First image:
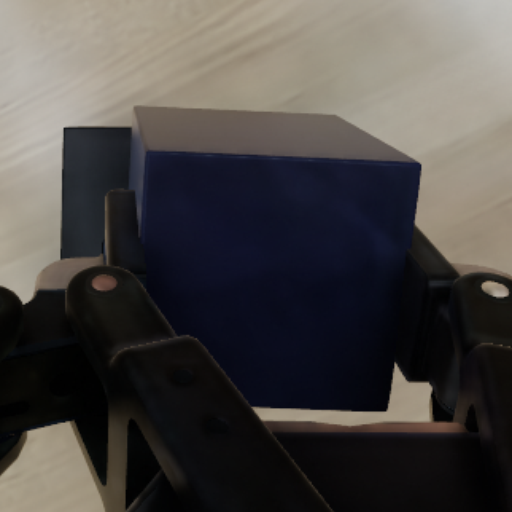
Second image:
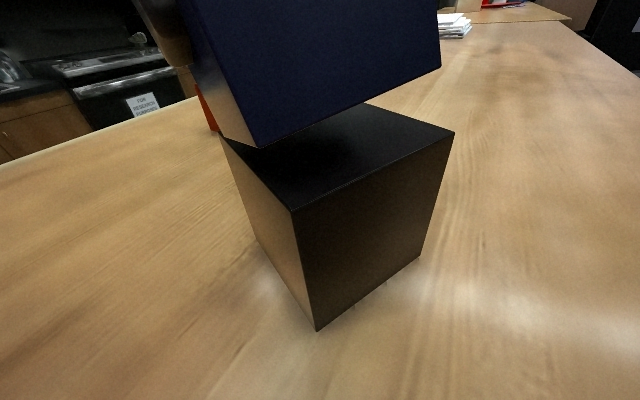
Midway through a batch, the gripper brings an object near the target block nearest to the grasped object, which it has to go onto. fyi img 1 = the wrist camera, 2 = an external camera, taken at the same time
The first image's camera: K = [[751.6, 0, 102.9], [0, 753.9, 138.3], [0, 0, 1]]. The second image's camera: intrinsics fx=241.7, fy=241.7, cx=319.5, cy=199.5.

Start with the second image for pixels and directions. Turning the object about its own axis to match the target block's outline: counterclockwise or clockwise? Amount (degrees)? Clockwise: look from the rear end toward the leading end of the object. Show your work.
Across its leading end, its midline runs from [235, 142] to [376, 82]
Matched to the target block, that would run from [236, 142] to [374, 83]
So it's rolled about 3° clockwise
Answer: 3° counterclockwise

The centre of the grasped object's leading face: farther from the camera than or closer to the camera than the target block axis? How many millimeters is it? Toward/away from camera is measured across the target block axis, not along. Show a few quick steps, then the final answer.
Leading end at [313, 109], target block at [324, 130]
Gap along the axis ≈ 13.4 mm
Pushed straight on, it lands at [317, 149]
Its miss has a component of 18.5 px closer to the camera
Scale that way ≈ 1.22 px/mm
Offset = 18.5 / 1.22 = 15.2 mm
Answer: 15.2 mm closer

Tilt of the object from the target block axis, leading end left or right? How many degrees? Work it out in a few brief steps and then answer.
Leading end at [313, 109]
20 mm back along its center line: [288, 32]
If it were straight, that would be at [306, 27]
The difference has a component of 19.0 px left
At about 3.93 px/mm, that's 19.0 / 3.93 = 4.8 mm
Its rear end leans asin(4.8 / 20) = 14° that way, so its leading end points right
Answer: 14° right

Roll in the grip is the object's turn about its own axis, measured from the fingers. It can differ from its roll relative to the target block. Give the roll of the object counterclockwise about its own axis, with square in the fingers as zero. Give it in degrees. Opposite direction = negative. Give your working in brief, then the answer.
Across its leading end, its midline runs from [235, 142] to [376, 82]
Square in the fingers, that would run from [236, 142] to [375, 82]
So it's rolled about 2° clockwise
Answer: -2

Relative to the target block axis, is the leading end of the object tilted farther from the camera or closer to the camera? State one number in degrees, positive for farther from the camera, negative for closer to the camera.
-12

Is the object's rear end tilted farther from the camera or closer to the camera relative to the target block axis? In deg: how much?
12° farther

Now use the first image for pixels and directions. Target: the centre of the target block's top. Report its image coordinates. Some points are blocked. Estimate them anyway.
[182, 248]

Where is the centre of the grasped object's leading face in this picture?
[226, 207]

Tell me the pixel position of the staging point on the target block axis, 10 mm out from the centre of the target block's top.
[182, 250]

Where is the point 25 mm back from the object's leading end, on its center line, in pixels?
[245, 242]

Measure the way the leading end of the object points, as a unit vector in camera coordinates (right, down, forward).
[0.00, -0.21, 0.98]

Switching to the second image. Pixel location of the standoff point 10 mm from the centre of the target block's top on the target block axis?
[323, 103]

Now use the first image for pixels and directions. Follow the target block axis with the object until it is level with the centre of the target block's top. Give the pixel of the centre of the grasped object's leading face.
[223, 207]

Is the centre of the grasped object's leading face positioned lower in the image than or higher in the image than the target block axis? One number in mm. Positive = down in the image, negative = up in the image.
-10.9

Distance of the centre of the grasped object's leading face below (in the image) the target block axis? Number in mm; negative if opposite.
-10.9
